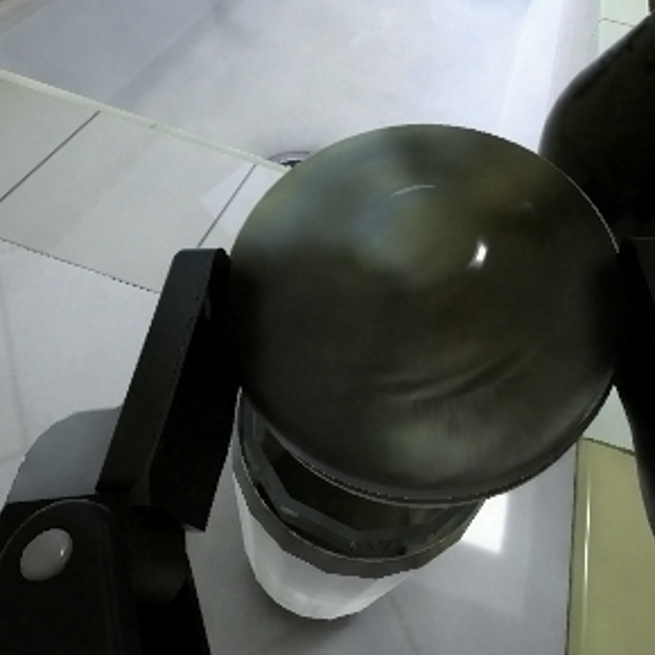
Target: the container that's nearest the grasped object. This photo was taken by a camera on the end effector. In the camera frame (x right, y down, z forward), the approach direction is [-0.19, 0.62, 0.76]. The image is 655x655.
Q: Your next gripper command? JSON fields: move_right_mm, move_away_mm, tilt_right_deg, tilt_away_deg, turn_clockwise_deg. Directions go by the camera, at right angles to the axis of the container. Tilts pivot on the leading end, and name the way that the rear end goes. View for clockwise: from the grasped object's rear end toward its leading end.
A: {"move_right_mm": -1.3, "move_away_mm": -3.3, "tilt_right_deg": 11, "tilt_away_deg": 11, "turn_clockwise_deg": 0}
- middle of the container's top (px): (380, 392)
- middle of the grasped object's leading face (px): (422, 303)
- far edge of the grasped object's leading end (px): (471, 167)
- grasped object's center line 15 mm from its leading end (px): (421, 261)
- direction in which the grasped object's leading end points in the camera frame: [0.05, 0.54, 0.84]
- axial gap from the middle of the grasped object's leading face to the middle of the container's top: 35.0 mm
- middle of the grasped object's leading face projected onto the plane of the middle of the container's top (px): (390, 382)
